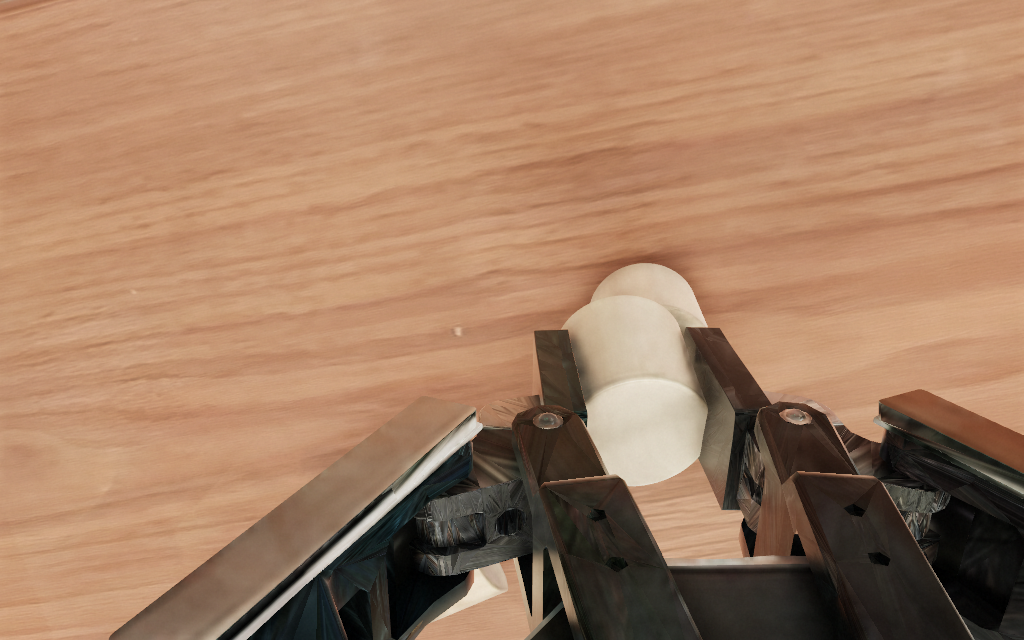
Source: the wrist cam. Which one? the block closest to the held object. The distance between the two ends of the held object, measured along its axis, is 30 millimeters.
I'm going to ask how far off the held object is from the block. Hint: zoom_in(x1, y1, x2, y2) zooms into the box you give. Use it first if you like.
zoom_in(470, 140, 840, 510)
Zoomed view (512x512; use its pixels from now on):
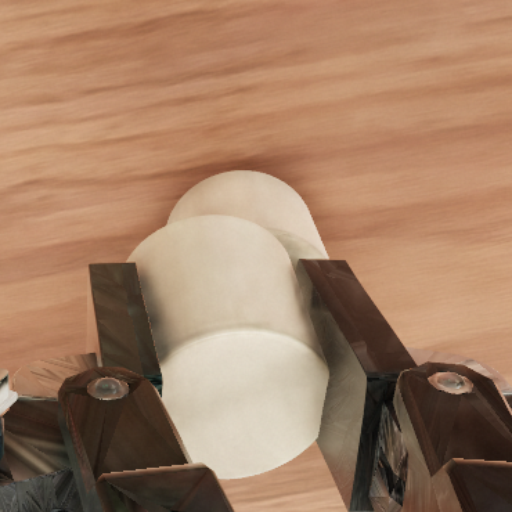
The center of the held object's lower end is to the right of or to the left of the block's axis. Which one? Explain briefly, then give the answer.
Leading end at [204, 286], block at [255, 308]
Gap along the axis ≈ 2.9 mm
Pushed straight on, it lands at [203, 278]
Its miss has a component of 44.1 px to the left
Scale that way ≈ 6.01 px/mm
Offset = 44.1 / 6.01 = 7.3 mm
Answer: left
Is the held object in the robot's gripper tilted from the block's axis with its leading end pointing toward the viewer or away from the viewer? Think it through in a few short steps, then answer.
Leading end at [204, 286]
30 mm back along its center line: [234, 409]
If it were straight, that would be at [222, 379]
The difference has a component of 33.4 px away from the viewer
At about 6.12 px/mm, that's 33.4 / 6.12 = 5.5 mm
Its tail end leans asin(5.5 / 30) = 11° that way, so its leading end points toward the viewer
Answer: toward
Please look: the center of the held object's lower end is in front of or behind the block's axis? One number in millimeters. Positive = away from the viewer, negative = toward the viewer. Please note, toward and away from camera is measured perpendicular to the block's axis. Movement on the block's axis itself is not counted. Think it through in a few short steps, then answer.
Leading end at [204, 286], block at [255, 308]
Gap along the axis ≈ 2.9 mm
Pushed straight on, it lands at [203, 278]
Its miss has a component of 40.6 px toward the viewer
Scale that way ≈ 5.32 px/mm
Offset = 40.6 / 5.32 = 7.6 mm
Answer: -7.6
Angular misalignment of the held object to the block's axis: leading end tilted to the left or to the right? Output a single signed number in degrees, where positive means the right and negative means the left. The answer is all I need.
-1
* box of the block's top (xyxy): [171, 229, 342, 381]
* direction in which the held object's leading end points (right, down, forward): [-0.03, -0.55, 0.83]
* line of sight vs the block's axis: 28°
